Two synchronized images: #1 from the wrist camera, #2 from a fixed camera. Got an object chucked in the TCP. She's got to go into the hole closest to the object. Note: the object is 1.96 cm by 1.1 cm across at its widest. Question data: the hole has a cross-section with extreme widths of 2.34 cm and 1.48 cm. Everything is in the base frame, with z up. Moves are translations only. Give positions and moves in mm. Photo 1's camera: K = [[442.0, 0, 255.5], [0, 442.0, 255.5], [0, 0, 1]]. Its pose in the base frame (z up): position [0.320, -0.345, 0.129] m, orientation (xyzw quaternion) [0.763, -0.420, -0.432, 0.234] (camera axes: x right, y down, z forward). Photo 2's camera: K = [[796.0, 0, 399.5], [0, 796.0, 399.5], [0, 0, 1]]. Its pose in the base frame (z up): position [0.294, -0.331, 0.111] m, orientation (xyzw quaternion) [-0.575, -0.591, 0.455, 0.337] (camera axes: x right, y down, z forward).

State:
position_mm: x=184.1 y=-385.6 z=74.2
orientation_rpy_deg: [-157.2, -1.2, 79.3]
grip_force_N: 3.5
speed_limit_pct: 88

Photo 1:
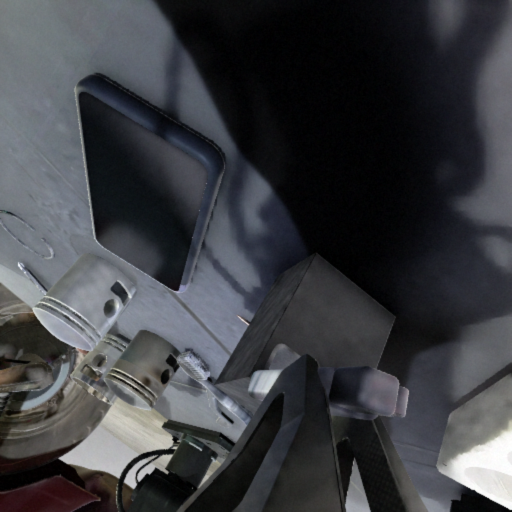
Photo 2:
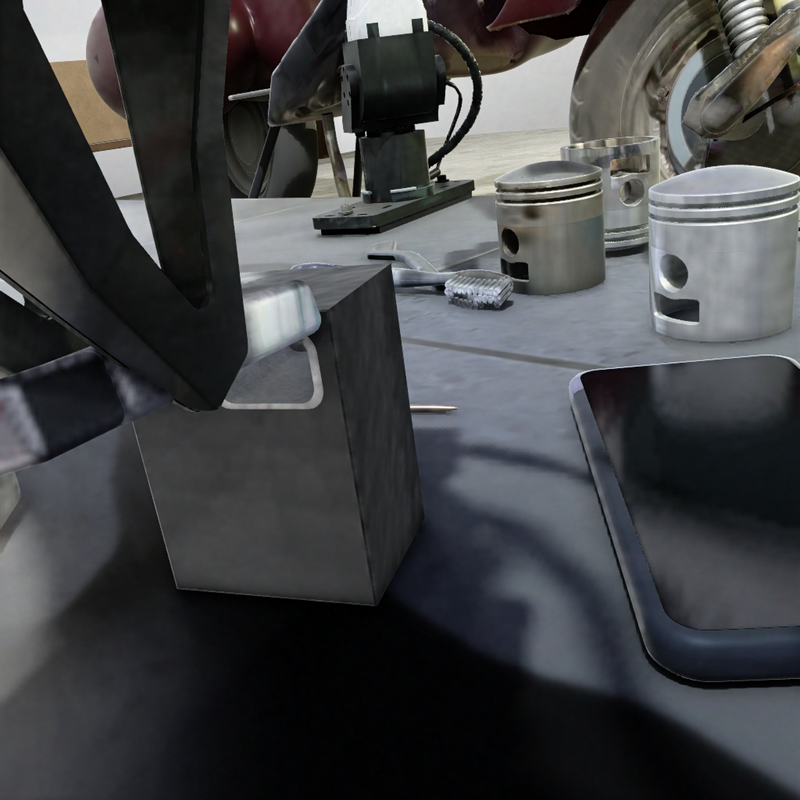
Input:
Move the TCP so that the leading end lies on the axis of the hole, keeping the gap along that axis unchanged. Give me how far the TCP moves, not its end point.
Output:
x=-1.6 y=-8.3 z=-13.2
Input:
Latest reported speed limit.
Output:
88%
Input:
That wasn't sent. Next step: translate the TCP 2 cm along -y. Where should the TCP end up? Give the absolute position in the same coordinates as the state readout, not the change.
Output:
x=184.1 y=-405.6 z=74.2
